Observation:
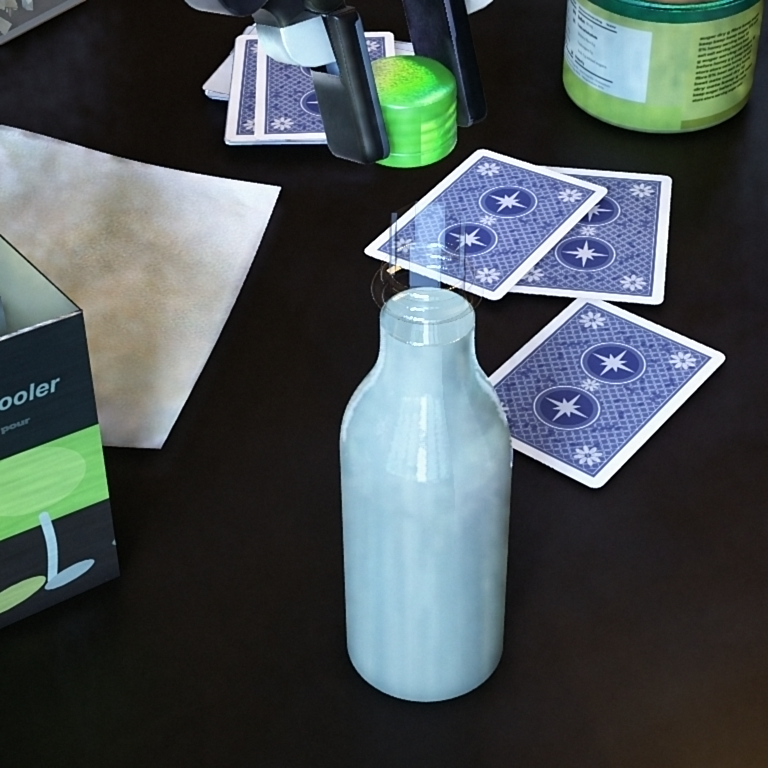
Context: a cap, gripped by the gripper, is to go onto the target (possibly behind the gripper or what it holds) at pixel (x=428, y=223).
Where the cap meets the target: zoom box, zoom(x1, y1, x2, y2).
zoom(280, 30, 570, 320)
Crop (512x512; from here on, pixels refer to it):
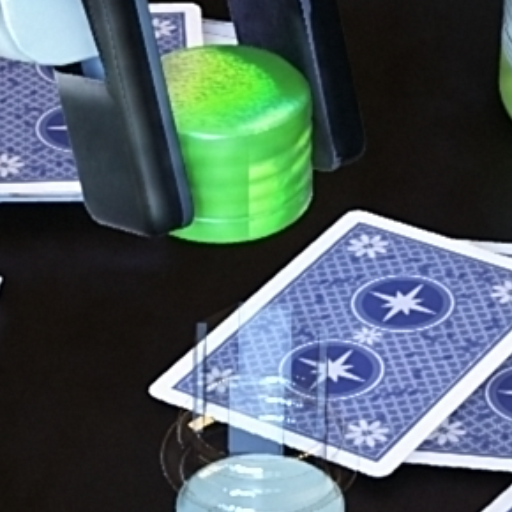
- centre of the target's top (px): (261, 341)
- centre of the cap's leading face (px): (221, 194)
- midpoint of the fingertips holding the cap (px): (229, 188)
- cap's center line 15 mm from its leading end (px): (220, 102)
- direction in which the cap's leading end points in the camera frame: [0.02, 0.76, 0.65]
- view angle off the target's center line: 54.2°
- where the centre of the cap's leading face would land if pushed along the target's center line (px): (221, 303)
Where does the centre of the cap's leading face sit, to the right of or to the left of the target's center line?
left
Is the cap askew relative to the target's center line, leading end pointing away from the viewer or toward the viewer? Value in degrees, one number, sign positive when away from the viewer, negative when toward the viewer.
-0.7
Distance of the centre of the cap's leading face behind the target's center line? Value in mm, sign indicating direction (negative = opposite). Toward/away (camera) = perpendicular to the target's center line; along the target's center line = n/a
9.6
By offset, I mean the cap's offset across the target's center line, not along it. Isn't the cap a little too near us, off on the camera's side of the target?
No
